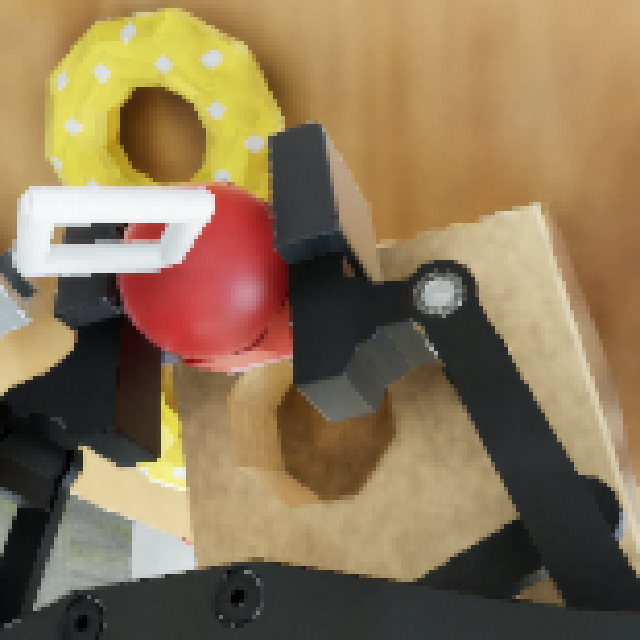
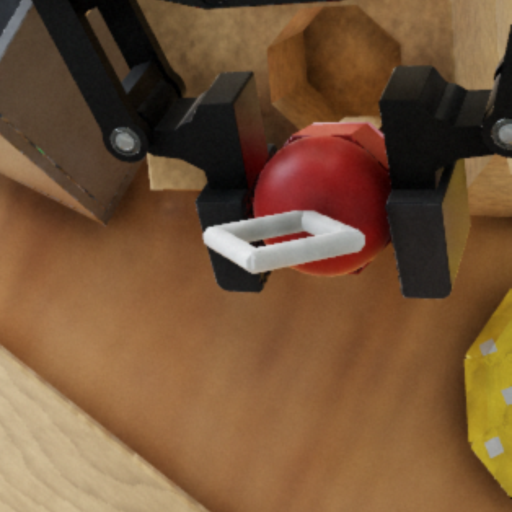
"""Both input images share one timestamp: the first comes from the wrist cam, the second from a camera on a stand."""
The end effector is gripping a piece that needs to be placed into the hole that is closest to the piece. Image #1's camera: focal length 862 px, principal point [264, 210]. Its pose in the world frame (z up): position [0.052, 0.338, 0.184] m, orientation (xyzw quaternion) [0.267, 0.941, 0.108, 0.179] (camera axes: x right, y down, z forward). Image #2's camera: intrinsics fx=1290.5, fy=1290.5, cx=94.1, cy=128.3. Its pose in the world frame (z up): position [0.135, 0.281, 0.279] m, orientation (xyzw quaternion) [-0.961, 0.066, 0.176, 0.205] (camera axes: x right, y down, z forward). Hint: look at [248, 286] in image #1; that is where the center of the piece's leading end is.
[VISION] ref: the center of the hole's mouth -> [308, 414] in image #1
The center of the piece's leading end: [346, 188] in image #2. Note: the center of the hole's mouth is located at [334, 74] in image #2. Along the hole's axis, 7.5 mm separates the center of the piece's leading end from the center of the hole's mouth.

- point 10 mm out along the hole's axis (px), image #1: [284, 407]
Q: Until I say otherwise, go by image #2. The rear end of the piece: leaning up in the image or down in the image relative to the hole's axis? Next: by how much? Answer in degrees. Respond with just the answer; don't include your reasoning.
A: up, 4°
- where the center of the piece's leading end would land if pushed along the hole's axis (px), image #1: [268, 297]
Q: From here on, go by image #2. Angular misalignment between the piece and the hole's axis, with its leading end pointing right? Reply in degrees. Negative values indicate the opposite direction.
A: -2
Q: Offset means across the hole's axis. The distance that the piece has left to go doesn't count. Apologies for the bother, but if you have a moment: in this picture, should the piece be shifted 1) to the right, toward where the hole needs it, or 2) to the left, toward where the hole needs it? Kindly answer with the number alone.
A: 2
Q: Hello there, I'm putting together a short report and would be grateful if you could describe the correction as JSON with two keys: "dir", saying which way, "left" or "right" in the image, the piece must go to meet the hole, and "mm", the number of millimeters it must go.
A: {"dir": "left", "mm": 5}
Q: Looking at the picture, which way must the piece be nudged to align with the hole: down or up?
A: Up
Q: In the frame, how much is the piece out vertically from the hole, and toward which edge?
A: 17 mm, toward the bottom edge
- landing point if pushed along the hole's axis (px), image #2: [359, 176]
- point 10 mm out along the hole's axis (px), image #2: [315, 86]
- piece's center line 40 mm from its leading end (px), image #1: [82, 223]
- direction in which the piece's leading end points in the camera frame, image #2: [0.43, -0.16, 0.89]
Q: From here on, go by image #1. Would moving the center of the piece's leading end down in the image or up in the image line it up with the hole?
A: down
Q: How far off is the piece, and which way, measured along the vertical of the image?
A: 12 mm toward the top
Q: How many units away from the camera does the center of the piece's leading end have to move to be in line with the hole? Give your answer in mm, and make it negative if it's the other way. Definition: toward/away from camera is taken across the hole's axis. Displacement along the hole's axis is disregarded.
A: -13
